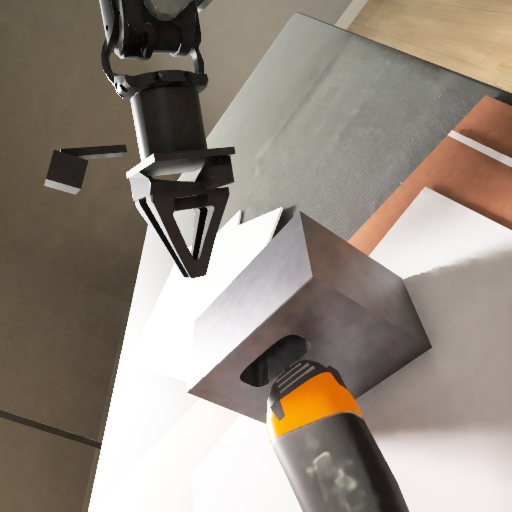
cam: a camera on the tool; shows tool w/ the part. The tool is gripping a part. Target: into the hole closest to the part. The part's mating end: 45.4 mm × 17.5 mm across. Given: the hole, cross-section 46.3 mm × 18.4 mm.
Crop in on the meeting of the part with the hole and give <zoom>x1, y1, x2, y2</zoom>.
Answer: <zoom>130, 222, 420, 512</zoom>
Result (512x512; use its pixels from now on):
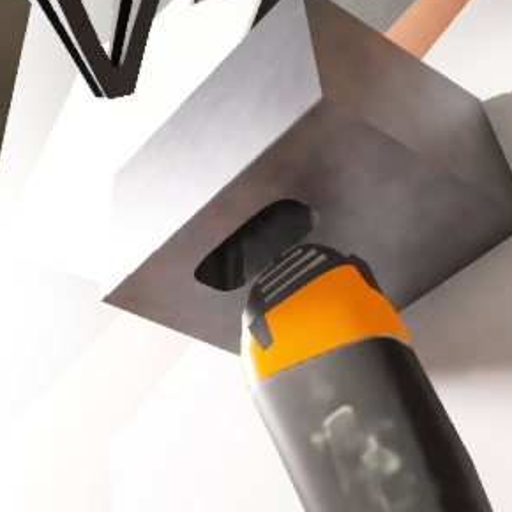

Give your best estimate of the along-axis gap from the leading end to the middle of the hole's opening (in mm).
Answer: 6.0

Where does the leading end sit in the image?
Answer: (287, 268)

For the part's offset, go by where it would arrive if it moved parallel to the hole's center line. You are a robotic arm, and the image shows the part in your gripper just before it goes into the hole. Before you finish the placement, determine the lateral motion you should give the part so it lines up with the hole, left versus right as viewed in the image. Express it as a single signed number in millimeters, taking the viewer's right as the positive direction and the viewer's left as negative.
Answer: -9.4 mm

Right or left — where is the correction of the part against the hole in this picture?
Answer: Left

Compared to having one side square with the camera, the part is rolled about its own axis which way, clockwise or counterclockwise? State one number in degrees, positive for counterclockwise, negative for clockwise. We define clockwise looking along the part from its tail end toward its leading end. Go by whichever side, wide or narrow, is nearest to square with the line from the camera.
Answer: 27

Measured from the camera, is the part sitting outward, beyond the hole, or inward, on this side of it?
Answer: Outward

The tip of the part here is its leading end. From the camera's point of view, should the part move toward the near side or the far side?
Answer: Toward the near side.

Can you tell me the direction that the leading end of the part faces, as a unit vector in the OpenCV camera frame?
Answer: [-0.24, -0.56, 0.79]

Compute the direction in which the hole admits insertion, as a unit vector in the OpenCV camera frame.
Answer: [-0.03, -0.62, 0.79]

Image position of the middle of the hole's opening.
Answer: (253, 247)

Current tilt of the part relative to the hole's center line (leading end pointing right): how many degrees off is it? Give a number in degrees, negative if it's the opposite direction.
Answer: -12

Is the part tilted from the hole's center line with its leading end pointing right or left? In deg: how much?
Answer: 12° left

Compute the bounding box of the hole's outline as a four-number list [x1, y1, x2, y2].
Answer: [194, 198, 319, 291]

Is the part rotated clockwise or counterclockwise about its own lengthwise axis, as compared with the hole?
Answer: clockwise

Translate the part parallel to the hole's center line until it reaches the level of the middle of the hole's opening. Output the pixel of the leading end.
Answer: (286, 252)
